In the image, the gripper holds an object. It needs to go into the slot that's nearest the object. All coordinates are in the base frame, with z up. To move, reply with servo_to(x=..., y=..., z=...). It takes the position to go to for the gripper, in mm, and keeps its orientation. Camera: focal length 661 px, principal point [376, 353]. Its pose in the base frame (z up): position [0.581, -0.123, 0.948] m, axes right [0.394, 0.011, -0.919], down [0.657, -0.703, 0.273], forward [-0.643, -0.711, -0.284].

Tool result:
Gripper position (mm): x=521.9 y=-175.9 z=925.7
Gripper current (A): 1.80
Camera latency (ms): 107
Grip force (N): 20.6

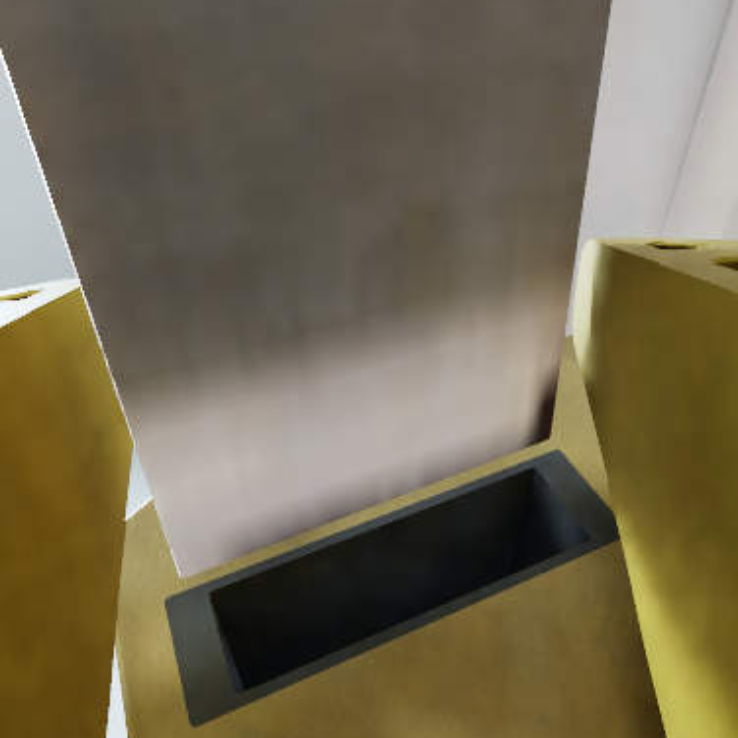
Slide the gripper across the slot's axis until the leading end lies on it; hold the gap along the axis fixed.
servo_to(x=529.7, y=-175.3, z=923.2)
